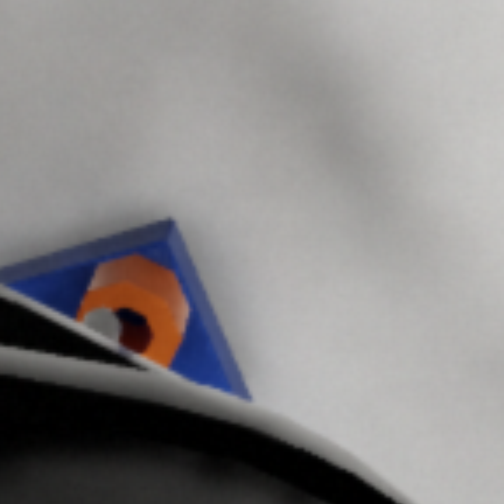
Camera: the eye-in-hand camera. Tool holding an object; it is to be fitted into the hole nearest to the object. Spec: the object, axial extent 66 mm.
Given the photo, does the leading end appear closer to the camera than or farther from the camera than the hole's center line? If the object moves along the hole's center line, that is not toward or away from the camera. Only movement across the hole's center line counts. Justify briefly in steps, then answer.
Leading end at [104, 314], hole at [126, 332]
Gap along the axis ≈ 10.8 mm
Pushed straight in, it lands at [116, 286]
Its miss has a component of 38.1 px closer to the camera
Scale that way ≈ 4.54 px/mm
Offset = 38.1 / 4.54 = 8.4 mm
Answer: closer
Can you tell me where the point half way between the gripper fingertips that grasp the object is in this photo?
[66, 463]
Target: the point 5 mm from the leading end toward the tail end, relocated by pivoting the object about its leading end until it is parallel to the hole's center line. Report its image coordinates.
[98, 329]
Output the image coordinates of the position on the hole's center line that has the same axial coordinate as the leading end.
[115, 362]
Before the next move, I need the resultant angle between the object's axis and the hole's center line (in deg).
3
